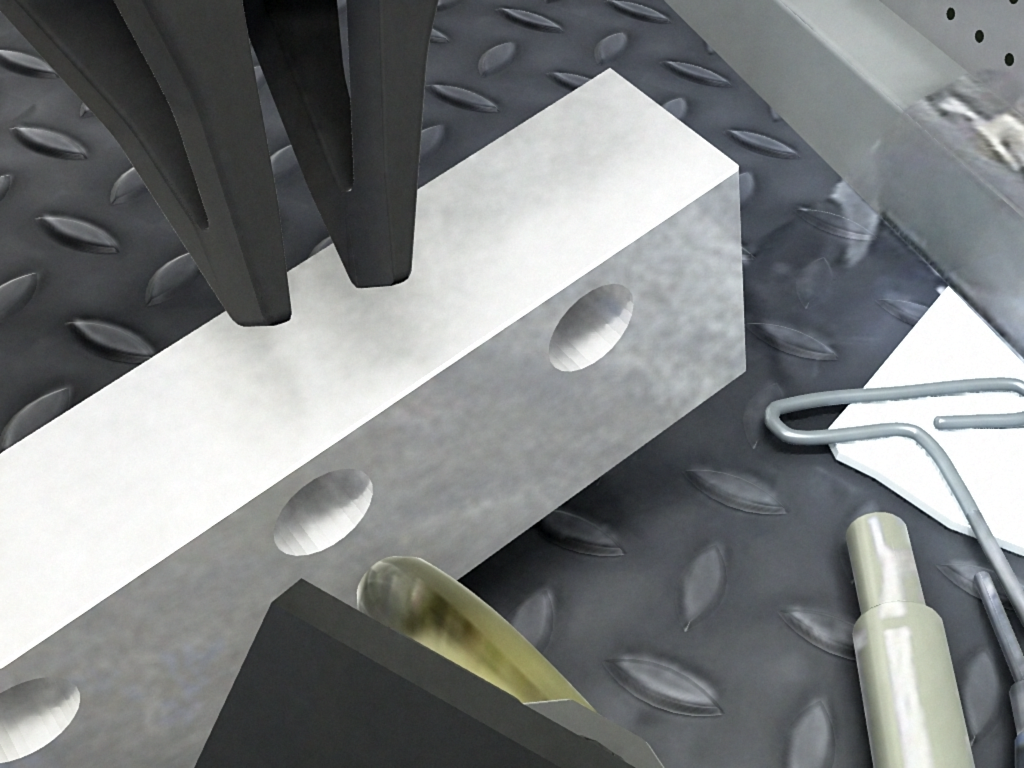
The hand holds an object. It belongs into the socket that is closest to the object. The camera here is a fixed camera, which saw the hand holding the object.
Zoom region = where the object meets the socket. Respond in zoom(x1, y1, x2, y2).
zoom(110, 400, 470, 760)
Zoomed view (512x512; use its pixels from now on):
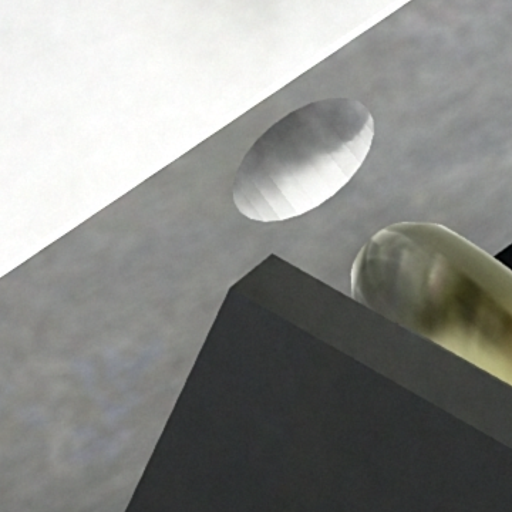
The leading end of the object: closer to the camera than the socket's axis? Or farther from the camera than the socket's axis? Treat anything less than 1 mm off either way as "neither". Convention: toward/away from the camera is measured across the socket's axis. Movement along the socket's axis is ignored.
farther
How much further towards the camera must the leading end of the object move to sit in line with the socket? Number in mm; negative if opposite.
+4.7
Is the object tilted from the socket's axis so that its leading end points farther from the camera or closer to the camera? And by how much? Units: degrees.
farther, 4 degrees
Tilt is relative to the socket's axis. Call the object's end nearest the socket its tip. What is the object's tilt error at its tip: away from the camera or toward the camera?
The tip is off by 4° away from the camera.
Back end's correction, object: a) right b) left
b
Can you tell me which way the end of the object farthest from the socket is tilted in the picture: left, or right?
Right
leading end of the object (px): (385, 257)
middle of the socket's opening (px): (304, 160)
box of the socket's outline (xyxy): [232, 97, 373, 221]
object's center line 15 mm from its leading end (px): (462, 331)
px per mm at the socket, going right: 8.3
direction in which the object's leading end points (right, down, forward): [-0.65, -0.49, 0.58]
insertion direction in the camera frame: [-0.58, -0.60, 0.55]
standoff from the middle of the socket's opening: 15.0 mm
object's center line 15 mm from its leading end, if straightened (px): (453, 345)
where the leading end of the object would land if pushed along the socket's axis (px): (320, 175)
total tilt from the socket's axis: 8 degrees
